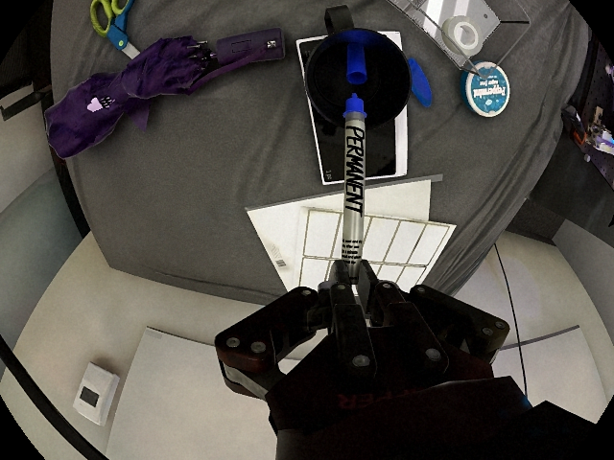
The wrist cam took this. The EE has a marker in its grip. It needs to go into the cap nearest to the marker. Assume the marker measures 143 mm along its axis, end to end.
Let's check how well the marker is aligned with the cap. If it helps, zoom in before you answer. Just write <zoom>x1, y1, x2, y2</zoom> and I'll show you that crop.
<zoom>270, 40, 400, 170</zoom>
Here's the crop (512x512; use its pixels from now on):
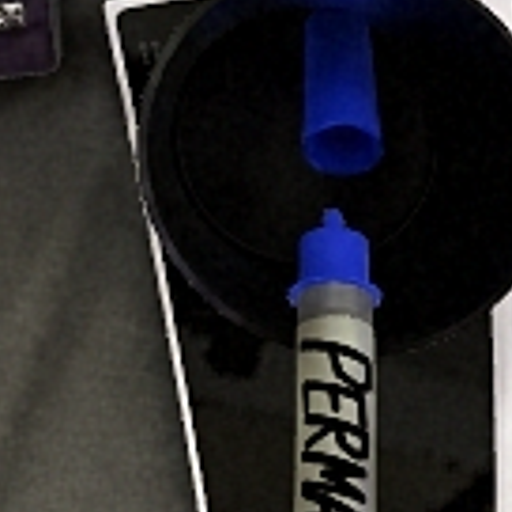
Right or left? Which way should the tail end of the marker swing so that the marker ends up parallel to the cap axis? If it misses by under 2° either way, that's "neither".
neither
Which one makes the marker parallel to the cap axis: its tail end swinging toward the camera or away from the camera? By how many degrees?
Toward, 11°
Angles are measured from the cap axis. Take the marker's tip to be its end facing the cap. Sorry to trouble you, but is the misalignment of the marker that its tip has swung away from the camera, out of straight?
No
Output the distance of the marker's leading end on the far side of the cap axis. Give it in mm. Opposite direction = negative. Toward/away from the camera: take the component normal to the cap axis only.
-10.1
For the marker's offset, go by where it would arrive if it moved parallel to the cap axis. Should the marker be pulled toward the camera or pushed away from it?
pushed
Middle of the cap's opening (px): [342, 148]
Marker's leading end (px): [332, 210]
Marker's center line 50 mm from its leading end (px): [335, 446]
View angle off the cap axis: 45°
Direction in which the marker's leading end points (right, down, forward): [0.04, -1.00, -0.04]
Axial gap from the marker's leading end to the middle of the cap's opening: 28.2 mm
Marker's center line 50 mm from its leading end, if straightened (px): [334, 425]
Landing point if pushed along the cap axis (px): [330, 116]
